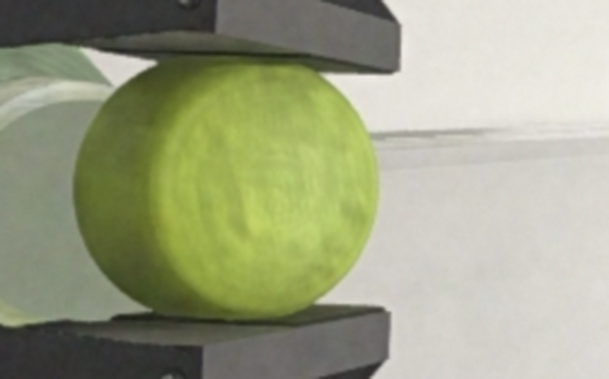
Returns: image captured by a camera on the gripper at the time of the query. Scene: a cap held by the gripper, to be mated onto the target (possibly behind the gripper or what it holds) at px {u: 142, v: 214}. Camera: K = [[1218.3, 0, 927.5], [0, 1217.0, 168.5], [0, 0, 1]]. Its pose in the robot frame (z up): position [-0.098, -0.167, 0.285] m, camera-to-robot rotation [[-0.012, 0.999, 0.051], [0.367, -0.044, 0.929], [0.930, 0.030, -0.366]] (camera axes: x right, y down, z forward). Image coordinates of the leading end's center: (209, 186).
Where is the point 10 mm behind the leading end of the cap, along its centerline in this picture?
(268, 187)
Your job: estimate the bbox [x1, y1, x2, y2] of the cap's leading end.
[71, 54, 323, 319]
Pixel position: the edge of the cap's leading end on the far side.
(323, 194)
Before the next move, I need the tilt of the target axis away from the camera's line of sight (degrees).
36
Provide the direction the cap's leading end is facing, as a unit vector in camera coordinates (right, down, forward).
[-0.91, 0.00, 0.41]
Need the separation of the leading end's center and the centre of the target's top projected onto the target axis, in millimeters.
4.0
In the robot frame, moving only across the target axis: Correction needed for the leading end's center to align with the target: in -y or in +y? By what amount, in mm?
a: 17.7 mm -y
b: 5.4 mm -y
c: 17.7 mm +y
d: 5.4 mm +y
b
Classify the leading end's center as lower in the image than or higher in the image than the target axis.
higher
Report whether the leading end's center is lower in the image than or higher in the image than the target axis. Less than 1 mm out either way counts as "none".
higher
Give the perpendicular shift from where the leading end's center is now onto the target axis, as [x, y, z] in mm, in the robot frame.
[3.0, -5.4, 0.0]
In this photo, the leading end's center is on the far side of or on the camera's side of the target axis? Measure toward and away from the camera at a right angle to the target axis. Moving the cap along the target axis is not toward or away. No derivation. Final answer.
far side
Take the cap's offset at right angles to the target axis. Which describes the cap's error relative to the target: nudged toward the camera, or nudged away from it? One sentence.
It's nudged away from the camera.
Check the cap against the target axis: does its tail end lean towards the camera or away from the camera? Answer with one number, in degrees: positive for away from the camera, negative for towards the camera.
-3
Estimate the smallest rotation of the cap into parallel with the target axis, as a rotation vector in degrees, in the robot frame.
[-3, 2, 0]
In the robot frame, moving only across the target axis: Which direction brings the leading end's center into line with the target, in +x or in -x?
+x
